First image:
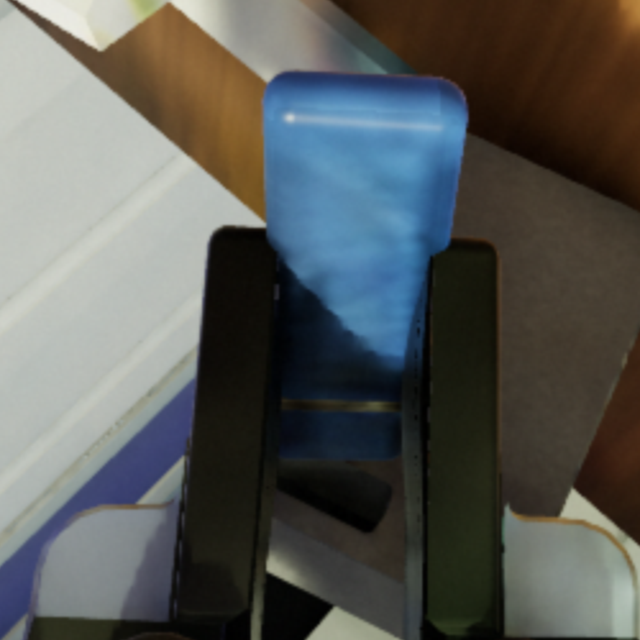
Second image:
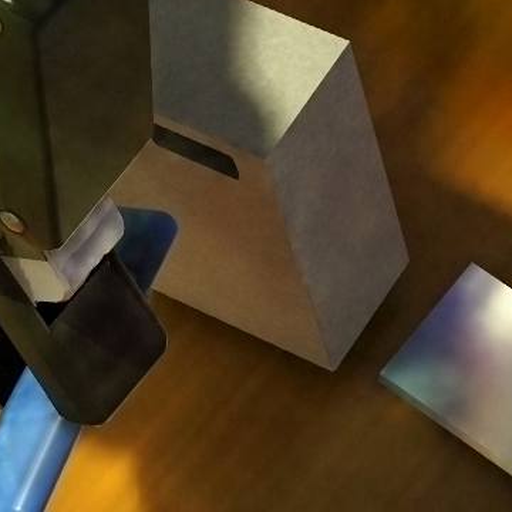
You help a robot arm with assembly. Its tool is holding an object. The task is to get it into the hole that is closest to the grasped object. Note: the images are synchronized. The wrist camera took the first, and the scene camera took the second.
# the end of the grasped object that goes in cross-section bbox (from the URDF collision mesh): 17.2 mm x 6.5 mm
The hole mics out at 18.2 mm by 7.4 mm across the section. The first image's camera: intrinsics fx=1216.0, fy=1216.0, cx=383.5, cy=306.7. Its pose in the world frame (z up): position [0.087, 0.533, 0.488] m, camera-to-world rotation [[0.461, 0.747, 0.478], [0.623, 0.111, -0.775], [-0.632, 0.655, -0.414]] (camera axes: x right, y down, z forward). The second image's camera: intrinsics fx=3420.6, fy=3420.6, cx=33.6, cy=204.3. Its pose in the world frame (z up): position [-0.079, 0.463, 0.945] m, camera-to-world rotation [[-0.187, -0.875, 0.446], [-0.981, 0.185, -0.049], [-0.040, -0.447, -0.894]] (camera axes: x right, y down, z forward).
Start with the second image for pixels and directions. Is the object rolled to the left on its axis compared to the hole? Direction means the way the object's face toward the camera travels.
yes
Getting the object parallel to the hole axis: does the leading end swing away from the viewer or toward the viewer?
away
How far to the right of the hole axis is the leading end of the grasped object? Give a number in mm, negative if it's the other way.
-0.4
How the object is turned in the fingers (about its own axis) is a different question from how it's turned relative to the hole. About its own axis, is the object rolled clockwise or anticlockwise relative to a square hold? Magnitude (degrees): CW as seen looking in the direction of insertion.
4° anticlockwise
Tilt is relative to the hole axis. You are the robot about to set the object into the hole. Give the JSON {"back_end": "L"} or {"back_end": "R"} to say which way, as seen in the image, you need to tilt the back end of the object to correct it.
{"back_end": "L"}
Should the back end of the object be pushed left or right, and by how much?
Left, 9°
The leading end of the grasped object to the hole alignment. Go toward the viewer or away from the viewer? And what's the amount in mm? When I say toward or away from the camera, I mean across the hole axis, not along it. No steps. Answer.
0.2 mm toward
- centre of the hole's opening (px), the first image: [323, 481]
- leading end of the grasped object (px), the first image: [334, 446]
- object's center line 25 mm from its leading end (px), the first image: [349, 321]
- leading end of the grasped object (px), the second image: [144, 211]
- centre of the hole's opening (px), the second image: [192, 150]
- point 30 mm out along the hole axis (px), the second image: [92, 288]
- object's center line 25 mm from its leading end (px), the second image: [78, 343]
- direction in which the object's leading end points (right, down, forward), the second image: [0.44, -0.86, 0.26]
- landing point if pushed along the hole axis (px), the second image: [189, 148]
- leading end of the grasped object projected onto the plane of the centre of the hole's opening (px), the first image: [326, 483]
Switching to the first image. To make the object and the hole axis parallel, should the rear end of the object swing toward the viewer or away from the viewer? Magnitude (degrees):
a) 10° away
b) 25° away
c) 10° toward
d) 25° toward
c
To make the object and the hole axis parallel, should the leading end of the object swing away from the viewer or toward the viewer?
away
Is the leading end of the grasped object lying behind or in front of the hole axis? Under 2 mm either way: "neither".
neither
